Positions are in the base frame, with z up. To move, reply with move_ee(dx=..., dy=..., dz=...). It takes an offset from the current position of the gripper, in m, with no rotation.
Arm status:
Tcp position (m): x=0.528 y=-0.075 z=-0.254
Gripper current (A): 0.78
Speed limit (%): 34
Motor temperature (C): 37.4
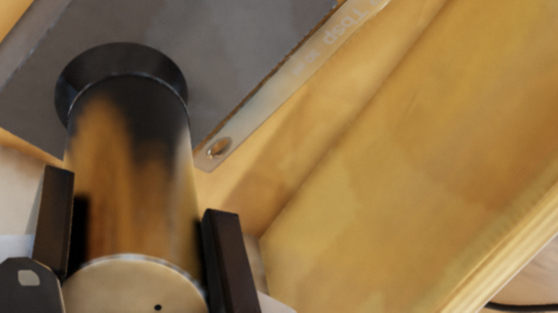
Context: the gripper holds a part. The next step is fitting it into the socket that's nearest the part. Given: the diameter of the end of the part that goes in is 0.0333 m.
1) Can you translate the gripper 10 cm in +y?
move_ee(dx=0.000, dy=0.100, dz=0.000)

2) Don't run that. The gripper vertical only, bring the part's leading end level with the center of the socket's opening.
move_ee(dx=0.000, dy=0.000, dz=-0.017)
